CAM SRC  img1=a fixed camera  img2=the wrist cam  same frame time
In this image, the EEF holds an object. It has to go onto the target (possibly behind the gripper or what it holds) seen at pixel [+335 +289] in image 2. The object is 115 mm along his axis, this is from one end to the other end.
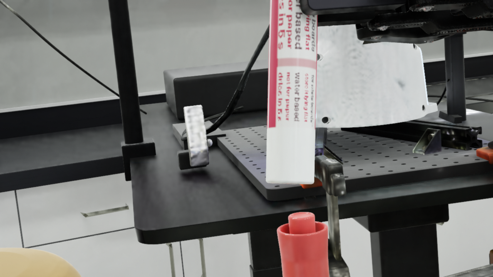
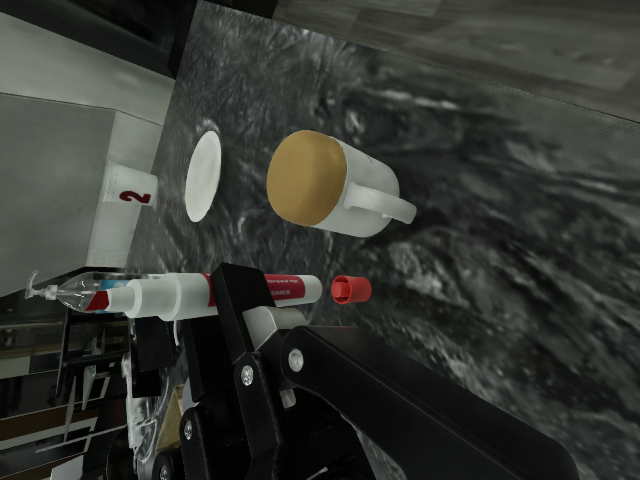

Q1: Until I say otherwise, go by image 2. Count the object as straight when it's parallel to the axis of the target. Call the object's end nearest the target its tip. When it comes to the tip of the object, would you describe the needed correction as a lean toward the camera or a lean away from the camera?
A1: Toward
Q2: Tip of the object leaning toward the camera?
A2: No
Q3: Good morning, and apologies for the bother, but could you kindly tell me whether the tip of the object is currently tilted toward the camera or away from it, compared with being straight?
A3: Away
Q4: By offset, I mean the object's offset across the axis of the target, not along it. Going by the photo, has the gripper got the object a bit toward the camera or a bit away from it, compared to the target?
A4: A bit away from the camera, 8.4 mm.
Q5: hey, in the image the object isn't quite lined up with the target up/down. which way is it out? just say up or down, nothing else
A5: up
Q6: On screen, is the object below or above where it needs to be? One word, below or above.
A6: above
